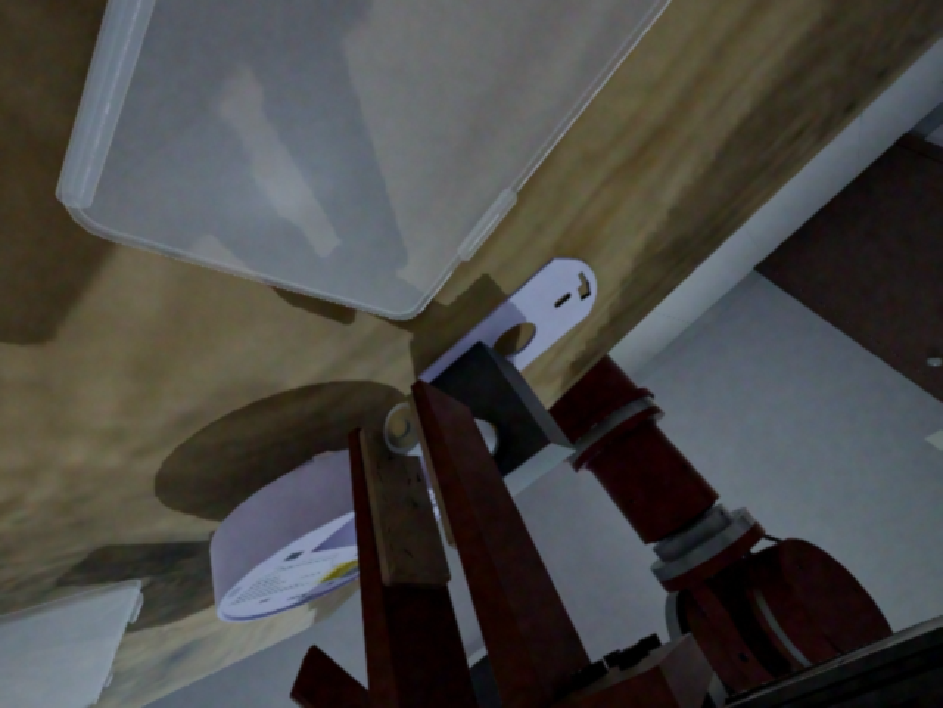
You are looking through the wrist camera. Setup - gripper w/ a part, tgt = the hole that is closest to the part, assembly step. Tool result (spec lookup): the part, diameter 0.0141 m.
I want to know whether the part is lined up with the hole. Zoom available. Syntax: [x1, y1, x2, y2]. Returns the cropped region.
[420, 380, 570, 530]
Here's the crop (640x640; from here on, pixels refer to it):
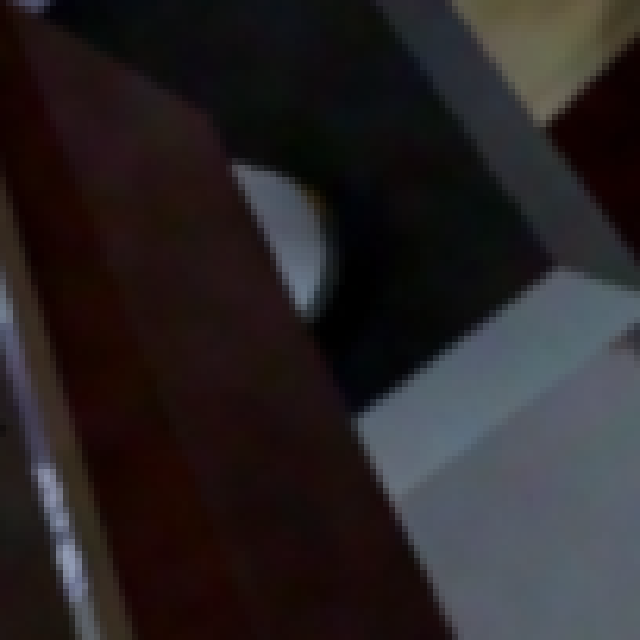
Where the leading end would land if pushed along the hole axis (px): (291, 260)
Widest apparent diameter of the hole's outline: 173 px
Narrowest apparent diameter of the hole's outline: 151 px
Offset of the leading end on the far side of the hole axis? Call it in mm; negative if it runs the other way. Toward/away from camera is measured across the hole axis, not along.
0
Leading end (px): (270, 256)
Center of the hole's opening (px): (289, 292)
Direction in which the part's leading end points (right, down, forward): [0.48, 0.26, 0.84]
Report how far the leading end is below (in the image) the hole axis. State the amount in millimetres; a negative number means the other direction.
-3
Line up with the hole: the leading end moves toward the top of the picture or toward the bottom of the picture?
Down
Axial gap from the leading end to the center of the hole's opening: 4 mm
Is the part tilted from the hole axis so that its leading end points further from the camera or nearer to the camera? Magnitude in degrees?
1° nearer
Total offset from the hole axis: 3 mm
